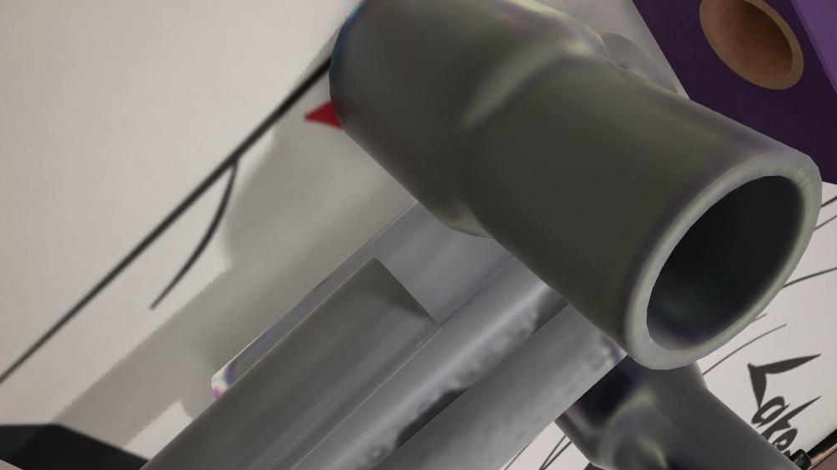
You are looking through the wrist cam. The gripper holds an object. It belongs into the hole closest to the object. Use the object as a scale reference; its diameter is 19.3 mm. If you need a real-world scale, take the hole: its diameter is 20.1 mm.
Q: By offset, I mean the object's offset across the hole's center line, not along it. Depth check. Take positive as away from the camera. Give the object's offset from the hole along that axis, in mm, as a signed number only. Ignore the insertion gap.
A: -4

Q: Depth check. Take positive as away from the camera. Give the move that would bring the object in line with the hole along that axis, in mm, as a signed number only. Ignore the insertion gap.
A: +4

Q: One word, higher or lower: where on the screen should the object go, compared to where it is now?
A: lower

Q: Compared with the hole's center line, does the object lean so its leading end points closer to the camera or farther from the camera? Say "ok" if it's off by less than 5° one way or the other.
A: ok

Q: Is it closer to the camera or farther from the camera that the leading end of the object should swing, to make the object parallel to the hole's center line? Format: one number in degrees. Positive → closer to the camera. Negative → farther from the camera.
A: 2

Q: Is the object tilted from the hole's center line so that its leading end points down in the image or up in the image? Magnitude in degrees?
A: up, 2°

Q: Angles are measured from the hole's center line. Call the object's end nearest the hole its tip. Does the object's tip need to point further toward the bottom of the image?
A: Yes
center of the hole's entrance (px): [748, 40]
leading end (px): [407, 291]
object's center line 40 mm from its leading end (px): [250, 437]
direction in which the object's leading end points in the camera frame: [0.73, -0.68, 0.06]
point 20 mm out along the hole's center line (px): [673, 105]
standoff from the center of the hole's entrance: 83 mm
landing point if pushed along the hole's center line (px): [734, 8]
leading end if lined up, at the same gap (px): [430, 317]
